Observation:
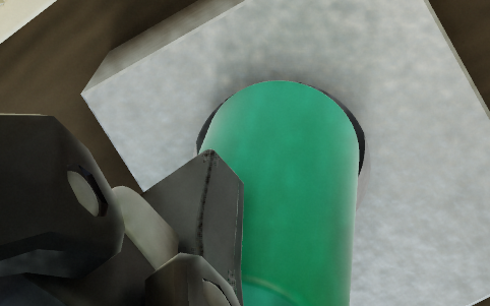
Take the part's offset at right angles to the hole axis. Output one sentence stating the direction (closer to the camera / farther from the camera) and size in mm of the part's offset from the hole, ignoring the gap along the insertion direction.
The part is 4.7 mm closer to the camera.
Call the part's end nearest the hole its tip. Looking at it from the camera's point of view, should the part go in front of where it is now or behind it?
behind
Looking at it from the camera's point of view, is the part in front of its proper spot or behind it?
front
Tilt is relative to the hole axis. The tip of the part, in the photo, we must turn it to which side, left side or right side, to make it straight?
left
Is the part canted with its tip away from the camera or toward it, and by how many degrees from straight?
Tip toward the camera, 7°
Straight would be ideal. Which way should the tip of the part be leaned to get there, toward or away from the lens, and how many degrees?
Away from the lens, 7°
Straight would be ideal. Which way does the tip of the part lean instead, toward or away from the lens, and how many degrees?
Toward the lens, 7°
